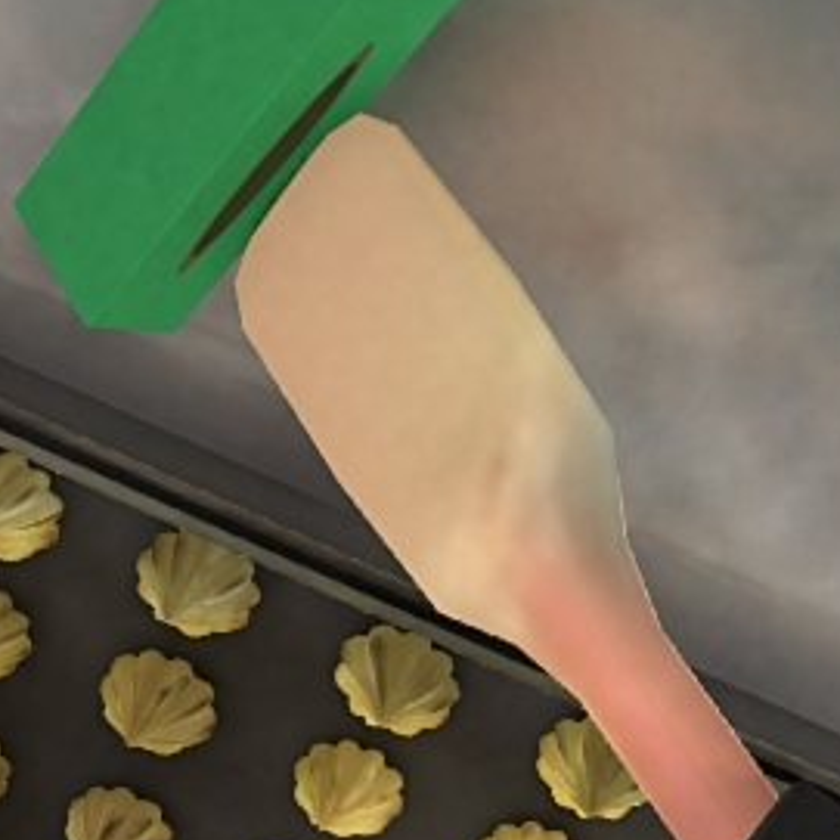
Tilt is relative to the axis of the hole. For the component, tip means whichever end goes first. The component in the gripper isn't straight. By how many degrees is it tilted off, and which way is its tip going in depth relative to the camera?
10°, tip away from the camera
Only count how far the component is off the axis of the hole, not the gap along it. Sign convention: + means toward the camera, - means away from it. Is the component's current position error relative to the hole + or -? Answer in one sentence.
The error is -.
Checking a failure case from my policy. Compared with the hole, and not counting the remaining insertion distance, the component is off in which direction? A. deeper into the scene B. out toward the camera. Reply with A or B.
A
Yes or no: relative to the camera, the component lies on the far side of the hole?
Yes
